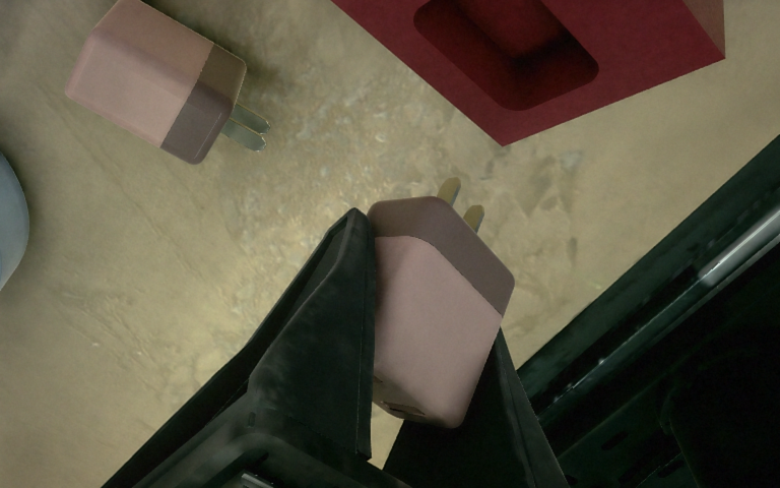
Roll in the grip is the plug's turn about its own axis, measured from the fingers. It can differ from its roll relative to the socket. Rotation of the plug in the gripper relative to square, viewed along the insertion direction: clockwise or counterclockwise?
Clockwise

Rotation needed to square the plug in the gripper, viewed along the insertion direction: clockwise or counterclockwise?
Counterclockwise

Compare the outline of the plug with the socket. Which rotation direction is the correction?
Counterclockwise

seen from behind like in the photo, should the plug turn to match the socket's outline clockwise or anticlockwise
anticlockwise

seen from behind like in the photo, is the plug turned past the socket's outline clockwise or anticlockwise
clockwise

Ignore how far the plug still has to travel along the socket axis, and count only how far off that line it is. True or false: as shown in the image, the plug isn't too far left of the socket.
False

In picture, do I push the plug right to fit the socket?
Yes

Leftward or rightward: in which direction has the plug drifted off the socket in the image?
Leftward

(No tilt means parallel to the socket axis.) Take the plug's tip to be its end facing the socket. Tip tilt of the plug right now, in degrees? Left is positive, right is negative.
-11°

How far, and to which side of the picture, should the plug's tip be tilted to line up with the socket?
11° to the left

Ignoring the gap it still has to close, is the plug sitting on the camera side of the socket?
No

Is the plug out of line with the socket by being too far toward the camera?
No
